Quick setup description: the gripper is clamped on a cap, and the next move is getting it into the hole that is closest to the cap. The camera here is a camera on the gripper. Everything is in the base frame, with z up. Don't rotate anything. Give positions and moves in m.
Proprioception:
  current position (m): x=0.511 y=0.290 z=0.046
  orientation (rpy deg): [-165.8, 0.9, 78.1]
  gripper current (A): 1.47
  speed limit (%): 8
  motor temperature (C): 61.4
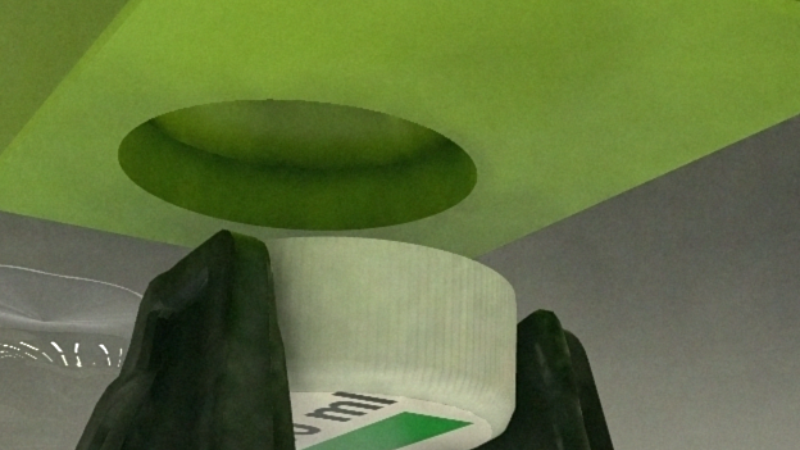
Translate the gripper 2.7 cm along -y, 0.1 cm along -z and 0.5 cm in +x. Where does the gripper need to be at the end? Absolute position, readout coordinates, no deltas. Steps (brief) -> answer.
Now at x=0.511 y=0.290 z=0.046
Move by x=0.005 y=-0.027 z=-0.001
x: 0.511 + 0.005 = 0.516
y: 0.290 - 0.027 = 0.263
z: 0.046 - 0.001 = 0.045
Answer: x=0.516 y=0.263 z=0.045
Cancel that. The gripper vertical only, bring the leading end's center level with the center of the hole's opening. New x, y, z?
x=0.511 y=0.290 z=0.031
